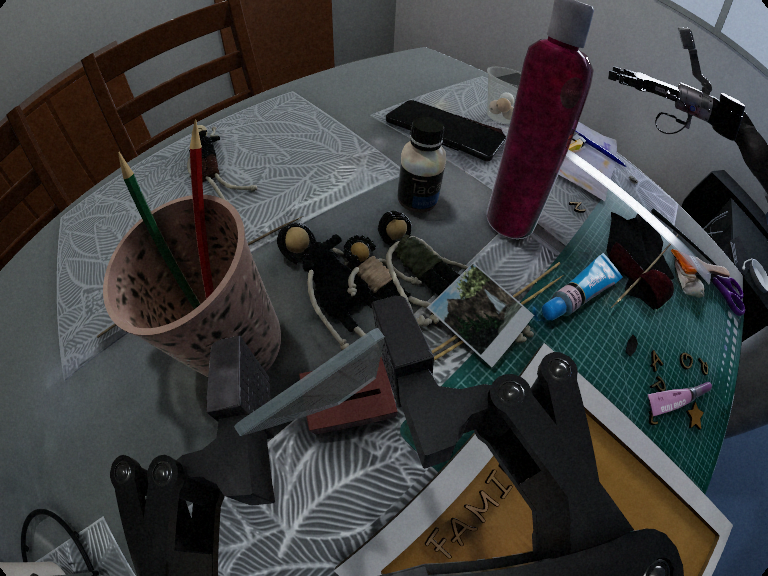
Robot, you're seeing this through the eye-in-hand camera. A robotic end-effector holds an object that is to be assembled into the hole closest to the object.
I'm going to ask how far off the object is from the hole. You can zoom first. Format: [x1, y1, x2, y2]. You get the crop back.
[280, 280, 430, 430]
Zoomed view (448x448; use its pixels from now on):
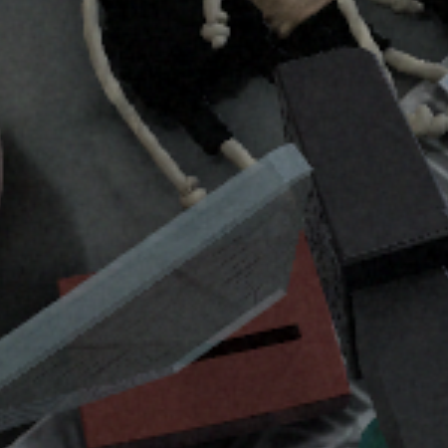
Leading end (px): (229, 330)
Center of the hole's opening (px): (231, 346)
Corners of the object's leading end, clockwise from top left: (173, 364), (279, 289), (284, 296), (178, 371)
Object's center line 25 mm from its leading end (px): (223, 329)
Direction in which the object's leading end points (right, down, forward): [-0.03, 0.31, 0.95]
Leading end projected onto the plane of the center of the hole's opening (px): (230, 335)
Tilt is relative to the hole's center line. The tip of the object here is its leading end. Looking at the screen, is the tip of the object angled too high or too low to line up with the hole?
Too high
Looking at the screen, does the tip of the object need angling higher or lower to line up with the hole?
Lower
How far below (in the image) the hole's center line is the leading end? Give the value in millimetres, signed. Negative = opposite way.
-2.4
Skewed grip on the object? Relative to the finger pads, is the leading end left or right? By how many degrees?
1° right
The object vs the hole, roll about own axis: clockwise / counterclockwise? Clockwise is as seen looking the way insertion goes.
Counterclockwise
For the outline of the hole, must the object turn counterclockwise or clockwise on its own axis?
Clockwise
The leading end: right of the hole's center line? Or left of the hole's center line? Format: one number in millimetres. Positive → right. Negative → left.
-0.3
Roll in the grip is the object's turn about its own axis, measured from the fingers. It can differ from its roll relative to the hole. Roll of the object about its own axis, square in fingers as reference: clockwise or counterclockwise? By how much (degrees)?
21° counterclockwise
